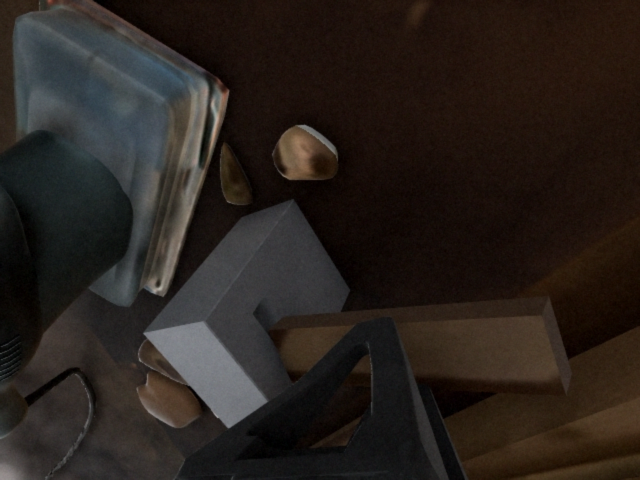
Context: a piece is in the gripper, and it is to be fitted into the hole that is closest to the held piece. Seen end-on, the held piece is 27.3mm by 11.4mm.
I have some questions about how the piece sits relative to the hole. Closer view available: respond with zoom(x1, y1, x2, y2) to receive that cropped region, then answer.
zoom(220, 140, 560, 480)
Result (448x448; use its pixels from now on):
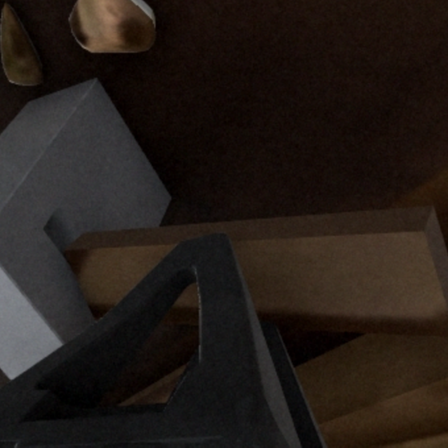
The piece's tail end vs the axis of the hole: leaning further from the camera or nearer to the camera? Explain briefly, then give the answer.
If it were straight, the piece would be seen about 50° from end-on
It's seen about 45° from end-on
Its tail end leans 50 - 45 = 5° nearer to the camera, so its leading end points further from the camera
Answer: Nearer
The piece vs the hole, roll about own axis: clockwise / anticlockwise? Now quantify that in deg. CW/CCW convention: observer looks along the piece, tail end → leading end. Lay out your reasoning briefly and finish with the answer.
Across its leading end, its midline runs from (73, 241) to (104, 310)
Matched to the hole, that would run from (68, 247) to (109, 303)
So it's rolled about 14° clockwise
Answer: Clockwise, 14 deg
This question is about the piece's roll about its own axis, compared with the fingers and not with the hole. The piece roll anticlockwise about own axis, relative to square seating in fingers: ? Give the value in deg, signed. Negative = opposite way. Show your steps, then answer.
Across its leading end, its midline runs from (73, 241) to (104, 310)
Square in the fingers, that would run from (68, 246) to (108, 304)
So it's rolled about 12° clockwise
Answer: -12
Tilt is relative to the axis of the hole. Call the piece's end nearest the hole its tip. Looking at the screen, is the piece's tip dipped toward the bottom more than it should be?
No
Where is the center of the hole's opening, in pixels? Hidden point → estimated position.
(72, 245)
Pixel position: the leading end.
(89, 276)
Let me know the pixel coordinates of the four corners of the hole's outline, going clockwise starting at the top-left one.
(58, 204), (99, 261), (86, 287), (42, 229)
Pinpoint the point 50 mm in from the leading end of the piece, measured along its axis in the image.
(212, 274)
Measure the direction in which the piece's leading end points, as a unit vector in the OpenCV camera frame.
[-0.76, 0.16, 0.63]
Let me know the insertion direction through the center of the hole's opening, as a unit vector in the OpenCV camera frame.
[-0.80, 0.23, 0.55]
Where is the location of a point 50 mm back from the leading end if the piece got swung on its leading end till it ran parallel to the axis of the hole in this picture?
(218, 259)
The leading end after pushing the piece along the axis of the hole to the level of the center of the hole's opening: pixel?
(75, 277)
